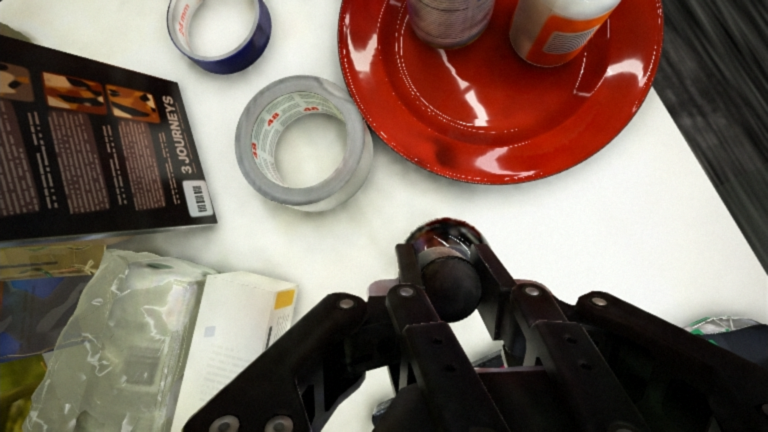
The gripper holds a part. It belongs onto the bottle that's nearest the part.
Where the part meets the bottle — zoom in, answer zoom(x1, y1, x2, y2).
zoom(370, 220, 500, 350)
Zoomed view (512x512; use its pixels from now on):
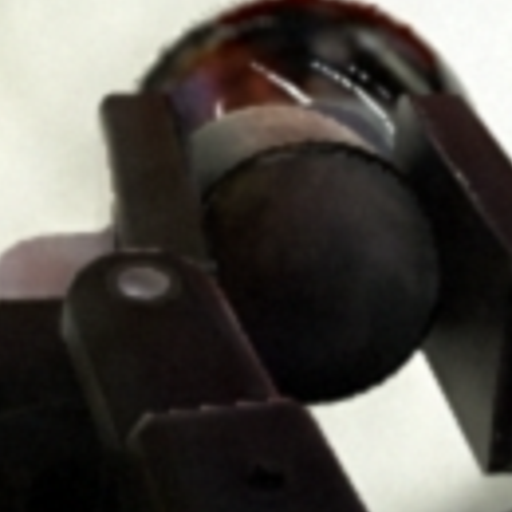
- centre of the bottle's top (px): x=315, y=187
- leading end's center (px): x=270, y=226
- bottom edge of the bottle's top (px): x=316, y=273
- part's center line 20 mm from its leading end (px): x=311, y=278
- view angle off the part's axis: 18°
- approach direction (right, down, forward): [0.10, 0.08, 0.99]
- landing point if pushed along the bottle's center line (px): x=260, y=205
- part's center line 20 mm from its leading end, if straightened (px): x=277, y=241
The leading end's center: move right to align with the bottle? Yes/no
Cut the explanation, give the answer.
yes
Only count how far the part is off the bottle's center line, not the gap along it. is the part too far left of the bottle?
yes
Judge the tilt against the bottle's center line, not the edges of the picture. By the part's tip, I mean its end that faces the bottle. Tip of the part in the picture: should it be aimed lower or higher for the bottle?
lower
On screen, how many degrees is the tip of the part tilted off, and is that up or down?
10°, up
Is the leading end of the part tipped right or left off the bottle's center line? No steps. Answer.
left
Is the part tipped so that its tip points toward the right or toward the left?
Its tip points toward the left.
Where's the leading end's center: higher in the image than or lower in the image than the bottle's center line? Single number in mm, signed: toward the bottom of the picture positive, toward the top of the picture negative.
2
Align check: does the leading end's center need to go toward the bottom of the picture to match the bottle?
no
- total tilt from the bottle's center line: 14°
